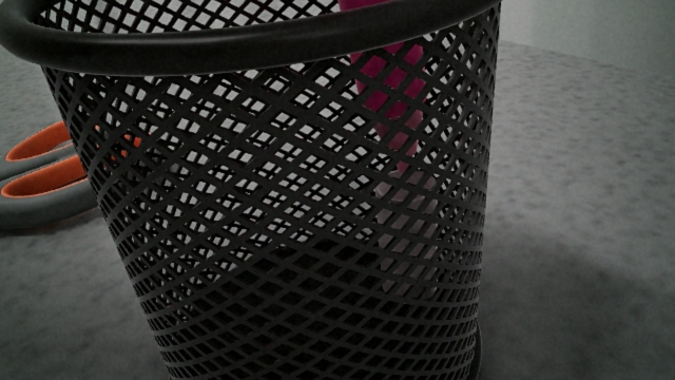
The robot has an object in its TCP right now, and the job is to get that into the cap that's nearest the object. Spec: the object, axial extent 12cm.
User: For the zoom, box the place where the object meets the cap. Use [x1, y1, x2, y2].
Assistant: [310, 60, 480, 230]
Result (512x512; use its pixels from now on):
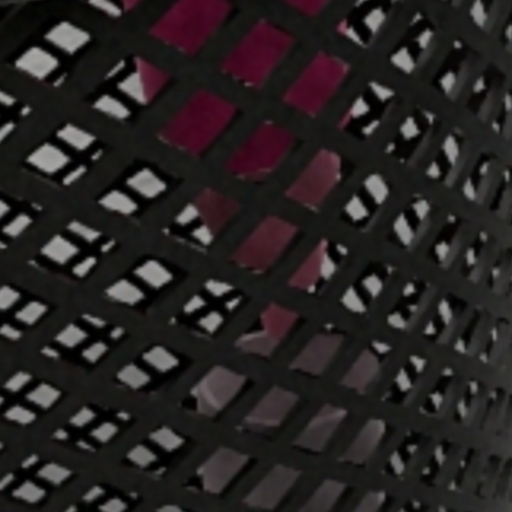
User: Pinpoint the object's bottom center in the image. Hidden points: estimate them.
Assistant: (288, 334)
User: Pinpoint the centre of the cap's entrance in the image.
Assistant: (289, 374)
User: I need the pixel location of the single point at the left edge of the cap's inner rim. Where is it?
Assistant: (205, 378)
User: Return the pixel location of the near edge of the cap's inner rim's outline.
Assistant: (290, 421)
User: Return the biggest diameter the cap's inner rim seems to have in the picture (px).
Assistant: 166 px
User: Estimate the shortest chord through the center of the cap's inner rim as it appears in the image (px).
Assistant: 88 px
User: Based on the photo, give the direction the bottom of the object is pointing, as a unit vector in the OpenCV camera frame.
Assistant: [0.21, 0.72, 0.66]
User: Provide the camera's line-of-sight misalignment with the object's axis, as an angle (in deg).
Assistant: 49 degrees
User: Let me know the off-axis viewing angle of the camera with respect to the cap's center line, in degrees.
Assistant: 58 degrees
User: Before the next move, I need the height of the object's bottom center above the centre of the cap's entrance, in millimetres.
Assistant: 4.0 mm
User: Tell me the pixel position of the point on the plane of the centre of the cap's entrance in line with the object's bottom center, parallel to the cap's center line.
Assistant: (290, 373)
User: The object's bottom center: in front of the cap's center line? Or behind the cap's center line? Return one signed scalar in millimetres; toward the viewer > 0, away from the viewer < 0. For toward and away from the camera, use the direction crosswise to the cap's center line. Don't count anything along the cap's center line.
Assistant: -0.2
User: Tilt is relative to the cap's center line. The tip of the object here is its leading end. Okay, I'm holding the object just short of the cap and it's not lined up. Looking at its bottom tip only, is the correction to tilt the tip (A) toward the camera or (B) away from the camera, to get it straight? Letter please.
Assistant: A
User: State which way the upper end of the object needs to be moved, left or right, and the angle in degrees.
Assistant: Right, 6 degrees
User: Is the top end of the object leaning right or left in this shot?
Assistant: Left.
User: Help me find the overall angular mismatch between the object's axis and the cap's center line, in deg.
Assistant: 12 degrees
